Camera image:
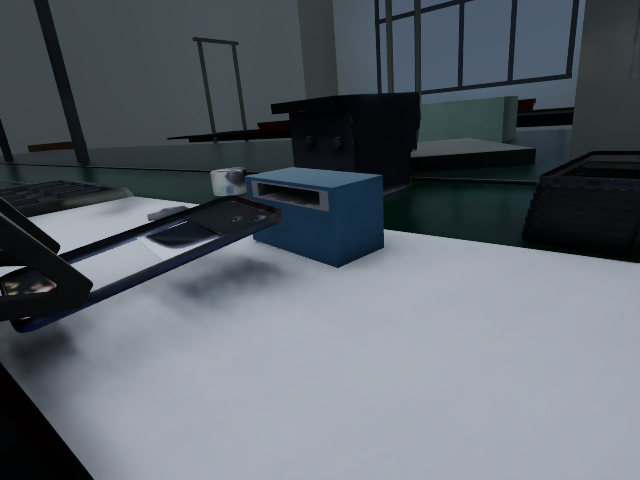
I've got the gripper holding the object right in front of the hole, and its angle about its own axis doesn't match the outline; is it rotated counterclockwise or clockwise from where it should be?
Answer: It's rotated 3° clockwise from where it should be.

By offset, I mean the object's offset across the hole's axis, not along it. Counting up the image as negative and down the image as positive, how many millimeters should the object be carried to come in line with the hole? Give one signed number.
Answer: -2.9 mm

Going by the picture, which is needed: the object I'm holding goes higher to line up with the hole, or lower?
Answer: higher

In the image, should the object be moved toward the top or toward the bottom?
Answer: Top

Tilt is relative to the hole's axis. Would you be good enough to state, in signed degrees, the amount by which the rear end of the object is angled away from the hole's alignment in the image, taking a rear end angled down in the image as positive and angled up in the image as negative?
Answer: +6°

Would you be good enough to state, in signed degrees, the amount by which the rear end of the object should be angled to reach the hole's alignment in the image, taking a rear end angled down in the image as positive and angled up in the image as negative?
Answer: -6°

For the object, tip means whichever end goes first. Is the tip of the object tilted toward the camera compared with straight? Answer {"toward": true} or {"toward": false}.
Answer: {"toward": true}

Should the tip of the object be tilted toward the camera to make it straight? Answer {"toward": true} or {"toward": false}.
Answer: {"toward": false}
